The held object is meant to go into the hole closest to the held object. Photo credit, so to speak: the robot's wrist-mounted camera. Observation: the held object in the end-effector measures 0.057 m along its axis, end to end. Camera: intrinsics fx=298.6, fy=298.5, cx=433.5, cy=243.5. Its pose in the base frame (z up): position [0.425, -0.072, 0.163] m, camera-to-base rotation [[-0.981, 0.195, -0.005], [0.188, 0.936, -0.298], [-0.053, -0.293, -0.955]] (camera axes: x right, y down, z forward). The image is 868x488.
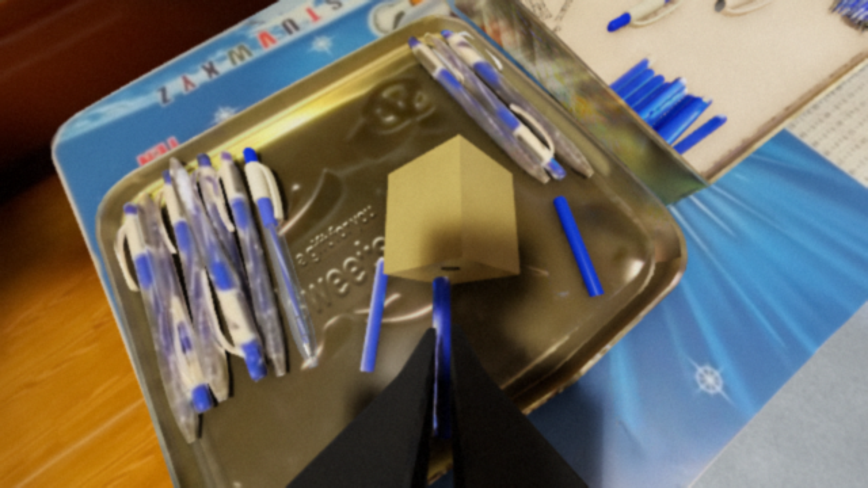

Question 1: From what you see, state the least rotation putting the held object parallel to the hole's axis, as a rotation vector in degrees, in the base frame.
[9, -2, 0]
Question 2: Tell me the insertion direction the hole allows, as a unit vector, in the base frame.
[-0.19, -0.98, 0.00]
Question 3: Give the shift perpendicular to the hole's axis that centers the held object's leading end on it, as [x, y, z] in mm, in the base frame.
[-3.6, 0.7, -3.9]
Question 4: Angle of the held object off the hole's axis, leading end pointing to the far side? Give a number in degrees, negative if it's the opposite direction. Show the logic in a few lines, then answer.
If it were straight, the held object would be seen about 79° from end-on
It's seen about 88° from end-on
Its tail end leans 88 - 79 = 9° to the far side, so its leading end points to the near side
So: -9
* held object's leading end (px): (441, 276)
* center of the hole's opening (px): (450, 268)
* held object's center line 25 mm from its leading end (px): (441, 343)
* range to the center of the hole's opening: 12.1 cm
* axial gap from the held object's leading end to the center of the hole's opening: 4.0 mm
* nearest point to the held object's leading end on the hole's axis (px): (450, 278)
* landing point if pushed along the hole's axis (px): (441, 266)
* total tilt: 9°
